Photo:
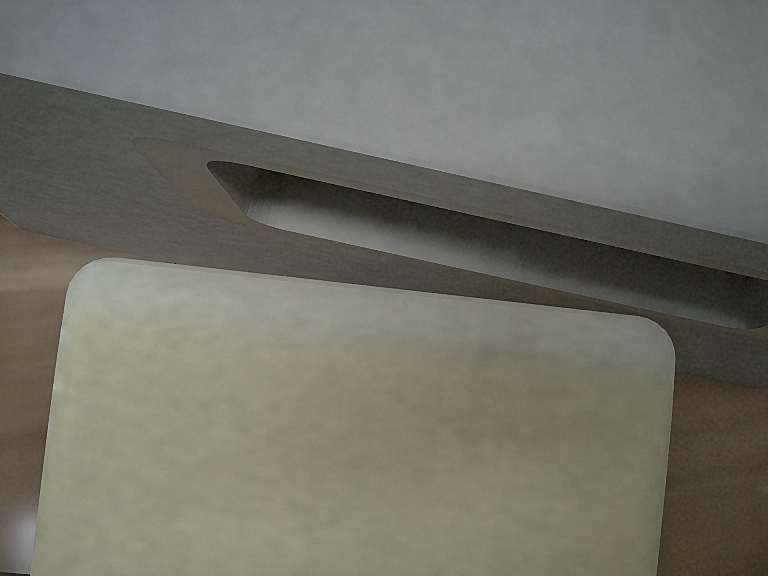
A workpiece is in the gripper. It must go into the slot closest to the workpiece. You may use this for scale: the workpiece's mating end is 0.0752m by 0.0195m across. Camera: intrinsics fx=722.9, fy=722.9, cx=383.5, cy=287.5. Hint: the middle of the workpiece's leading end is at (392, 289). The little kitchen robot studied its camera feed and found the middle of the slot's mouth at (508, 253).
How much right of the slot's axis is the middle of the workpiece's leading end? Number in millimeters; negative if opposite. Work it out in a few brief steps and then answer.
Leading end at (392, 289), slot at (508, 253)
Gap along the axis ≈ 7.8 mm
Pushed straight in, it lands at (404, 232)
Its miss has a component of 105.8 px left
Scale that way ≈ 7.75 px/mm
Offset = 105.8 / 7.75 = 13.7 mm
Answer: -13.7
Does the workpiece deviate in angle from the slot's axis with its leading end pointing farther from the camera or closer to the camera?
Closer
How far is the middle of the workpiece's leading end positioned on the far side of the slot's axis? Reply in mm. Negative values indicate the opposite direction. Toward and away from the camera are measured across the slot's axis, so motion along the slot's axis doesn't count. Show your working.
Leading end at (392, 289), slot at (508, 253)
Gap along the axis ≈ 7.8 mm
Pushed straight in, it lands at (404, 232)
Its miss has a component of 2.6 px closer to the camera
Scale that way ≈ 2.53 px/mm
Offset = 2.6 / 2.53 = 1.0 mm
Answer: -1.0
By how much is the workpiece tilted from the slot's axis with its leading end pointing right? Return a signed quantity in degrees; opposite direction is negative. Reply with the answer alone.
-5
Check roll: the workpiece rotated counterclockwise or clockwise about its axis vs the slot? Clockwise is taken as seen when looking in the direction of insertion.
Clockwise
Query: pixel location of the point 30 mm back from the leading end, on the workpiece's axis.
(366, 527)
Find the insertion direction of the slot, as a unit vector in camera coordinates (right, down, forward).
[0.20, -0.95, 0.25]
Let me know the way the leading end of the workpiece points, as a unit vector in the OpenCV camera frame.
[0.11, -0.99, 0.05]
